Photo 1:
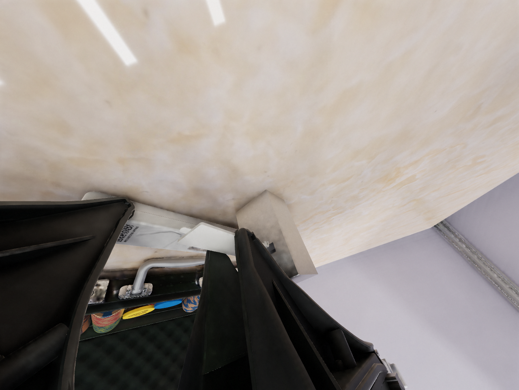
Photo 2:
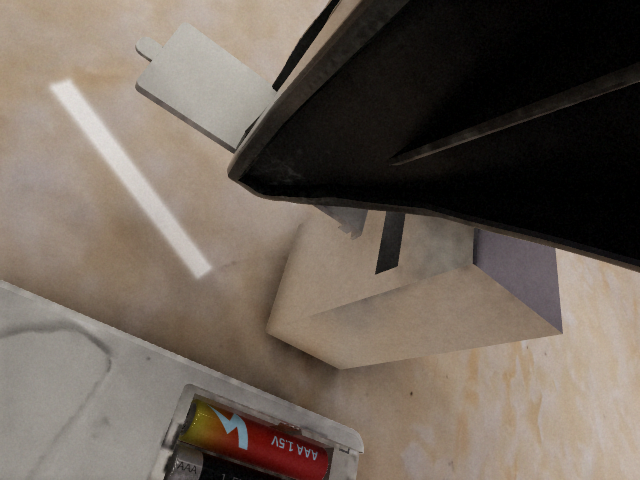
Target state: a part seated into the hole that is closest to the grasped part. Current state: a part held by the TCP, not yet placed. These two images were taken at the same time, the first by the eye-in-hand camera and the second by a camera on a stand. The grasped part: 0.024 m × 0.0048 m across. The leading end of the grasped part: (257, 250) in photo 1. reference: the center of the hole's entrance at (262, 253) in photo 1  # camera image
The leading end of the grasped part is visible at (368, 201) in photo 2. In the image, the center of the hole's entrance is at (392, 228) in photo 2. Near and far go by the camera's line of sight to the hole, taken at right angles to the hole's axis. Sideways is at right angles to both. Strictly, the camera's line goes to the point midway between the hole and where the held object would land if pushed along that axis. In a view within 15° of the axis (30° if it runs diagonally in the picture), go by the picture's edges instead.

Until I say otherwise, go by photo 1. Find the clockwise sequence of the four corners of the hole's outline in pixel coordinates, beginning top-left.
(250, 255), (272, 242), (276, 251), (252, 264)

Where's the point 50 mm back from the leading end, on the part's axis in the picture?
(205, 235)

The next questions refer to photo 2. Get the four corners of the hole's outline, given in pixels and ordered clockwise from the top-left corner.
(388, 196), (409, 185), (397, 266), (374, 274)

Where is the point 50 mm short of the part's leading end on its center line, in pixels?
(202, 87)

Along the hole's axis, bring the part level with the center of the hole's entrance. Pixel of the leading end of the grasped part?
(392, 220)

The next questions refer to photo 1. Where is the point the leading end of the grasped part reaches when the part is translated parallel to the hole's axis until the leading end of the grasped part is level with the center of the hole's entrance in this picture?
(264, 251)

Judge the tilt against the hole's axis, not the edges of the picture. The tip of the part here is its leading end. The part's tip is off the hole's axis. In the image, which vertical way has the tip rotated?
Down

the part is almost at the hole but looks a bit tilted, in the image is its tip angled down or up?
its tip is angled down.

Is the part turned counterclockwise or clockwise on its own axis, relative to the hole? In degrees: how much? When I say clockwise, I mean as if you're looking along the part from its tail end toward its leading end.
Clockwise, 2 deg

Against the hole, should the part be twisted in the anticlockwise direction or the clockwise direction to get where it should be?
anticlockwise

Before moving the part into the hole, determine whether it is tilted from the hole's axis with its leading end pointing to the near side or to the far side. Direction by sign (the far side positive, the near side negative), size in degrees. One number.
-1

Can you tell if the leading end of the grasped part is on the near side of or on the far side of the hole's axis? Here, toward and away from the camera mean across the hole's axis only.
Near side

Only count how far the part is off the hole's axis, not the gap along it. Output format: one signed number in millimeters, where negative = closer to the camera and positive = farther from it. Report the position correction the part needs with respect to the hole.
2.4

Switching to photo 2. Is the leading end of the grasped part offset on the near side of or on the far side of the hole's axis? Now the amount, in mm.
Far side, 2.6 mm
